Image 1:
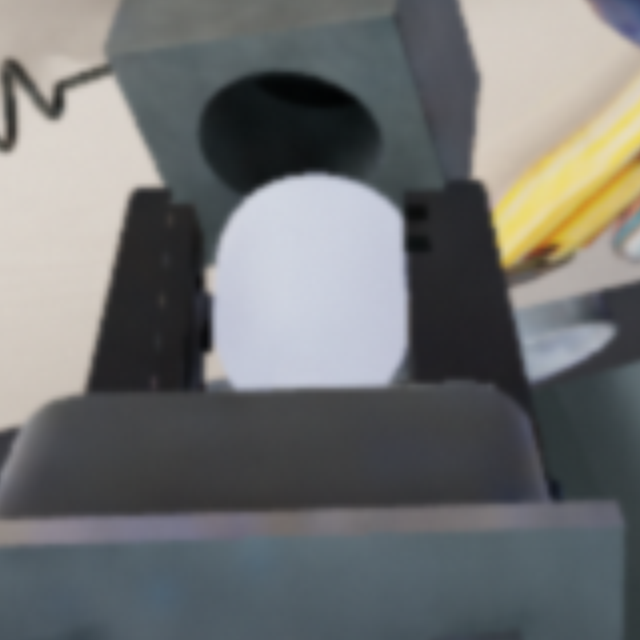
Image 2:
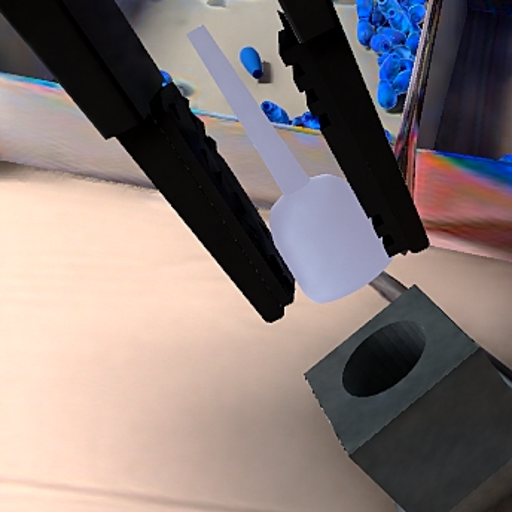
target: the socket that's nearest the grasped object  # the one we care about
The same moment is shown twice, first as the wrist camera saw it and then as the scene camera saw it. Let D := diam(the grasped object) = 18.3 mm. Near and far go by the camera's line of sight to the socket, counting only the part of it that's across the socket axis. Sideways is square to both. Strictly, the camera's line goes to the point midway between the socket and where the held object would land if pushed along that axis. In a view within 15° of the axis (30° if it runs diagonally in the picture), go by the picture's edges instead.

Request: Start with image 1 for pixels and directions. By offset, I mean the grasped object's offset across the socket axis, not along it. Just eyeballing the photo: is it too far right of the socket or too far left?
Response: It's too far right.
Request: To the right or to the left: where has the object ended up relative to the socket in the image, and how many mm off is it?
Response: To the right, 4.7 mm
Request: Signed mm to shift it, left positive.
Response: 4.7 mm
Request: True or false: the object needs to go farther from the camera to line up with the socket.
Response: True
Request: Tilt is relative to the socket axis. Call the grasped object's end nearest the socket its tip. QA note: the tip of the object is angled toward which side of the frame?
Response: Left
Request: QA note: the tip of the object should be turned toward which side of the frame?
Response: Right
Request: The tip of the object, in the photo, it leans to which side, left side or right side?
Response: left
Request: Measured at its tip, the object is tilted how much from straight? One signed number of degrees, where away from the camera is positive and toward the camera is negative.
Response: +9°
